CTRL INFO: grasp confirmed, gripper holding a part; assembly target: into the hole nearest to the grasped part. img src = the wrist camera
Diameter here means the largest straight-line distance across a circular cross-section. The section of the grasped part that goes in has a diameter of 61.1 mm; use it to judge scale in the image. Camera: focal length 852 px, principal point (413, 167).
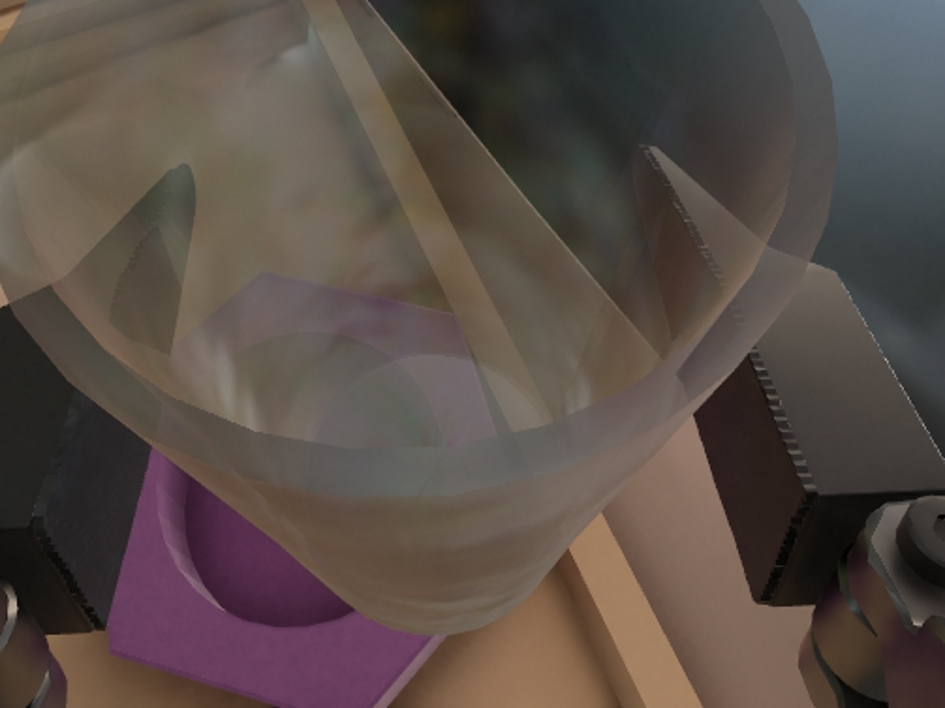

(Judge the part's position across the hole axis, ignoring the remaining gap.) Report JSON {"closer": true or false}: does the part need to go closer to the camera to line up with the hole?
{"closer": false}

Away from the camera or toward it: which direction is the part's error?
Toward the camera.

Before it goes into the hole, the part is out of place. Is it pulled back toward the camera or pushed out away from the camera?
Pulled back

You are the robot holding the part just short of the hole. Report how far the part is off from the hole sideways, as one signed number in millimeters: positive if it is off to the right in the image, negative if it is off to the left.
+27.2 mm

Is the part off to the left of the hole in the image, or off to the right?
It's off to the right.

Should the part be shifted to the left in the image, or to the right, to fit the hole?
It should be shifted to the left.
